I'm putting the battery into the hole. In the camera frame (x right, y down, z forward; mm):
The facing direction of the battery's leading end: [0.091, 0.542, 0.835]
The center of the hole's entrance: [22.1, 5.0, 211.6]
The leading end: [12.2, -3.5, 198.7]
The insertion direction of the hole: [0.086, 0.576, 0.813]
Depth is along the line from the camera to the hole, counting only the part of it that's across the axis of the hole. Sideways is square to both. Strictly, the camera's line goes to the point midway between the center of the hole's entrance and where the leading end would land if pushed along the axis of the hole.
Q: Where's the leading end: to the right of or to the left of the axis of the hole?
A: Left
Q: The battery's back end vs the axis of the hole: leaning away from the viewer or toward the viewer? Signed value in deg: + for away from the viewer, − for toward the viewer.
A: -2
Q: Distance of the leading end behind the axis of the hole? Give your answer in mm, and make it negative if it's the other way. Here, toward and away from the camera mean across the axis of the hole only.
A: -0.7
